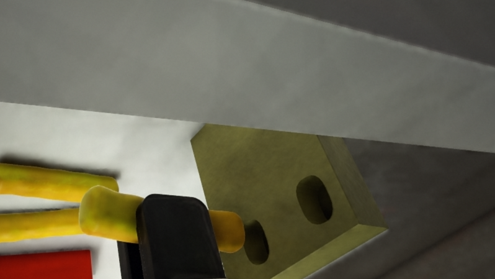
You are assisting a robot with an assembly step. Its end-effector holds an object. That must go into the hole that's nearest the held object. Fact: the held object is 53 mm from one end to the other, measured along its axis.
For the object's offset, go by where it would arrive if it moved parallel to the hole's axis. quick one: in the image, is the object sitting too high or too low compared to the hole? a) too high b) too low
a
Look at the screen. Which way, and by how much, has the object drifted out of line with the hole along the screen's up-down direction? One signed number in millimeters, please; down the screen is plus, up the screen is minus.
-2.7 mm
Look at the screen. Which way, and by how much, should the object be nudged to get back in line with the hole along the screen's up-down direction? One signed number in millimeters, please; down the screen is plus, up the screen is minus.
+2.7 mm
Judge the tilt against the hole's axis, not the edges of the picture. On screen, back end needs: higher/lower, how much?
Lower, 4°
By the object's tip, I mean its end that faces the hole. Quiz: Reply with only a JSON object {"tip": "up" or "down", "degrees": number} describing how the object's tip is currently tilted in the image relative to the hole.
{"tip": "down", "degrees": 4}
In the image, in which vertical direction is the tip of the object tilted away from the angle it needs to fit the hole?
Down
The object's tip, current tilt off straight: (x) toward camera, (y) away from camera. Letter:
x
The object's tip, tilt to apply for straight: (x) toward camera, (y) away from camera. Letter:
y
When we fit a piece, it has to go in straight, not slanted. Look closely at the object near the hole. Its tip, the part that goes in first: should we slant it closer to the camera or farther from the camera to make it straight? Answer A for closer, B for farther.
B
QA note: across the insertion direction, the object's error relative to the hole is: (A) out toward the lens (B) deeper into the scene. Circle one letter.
A
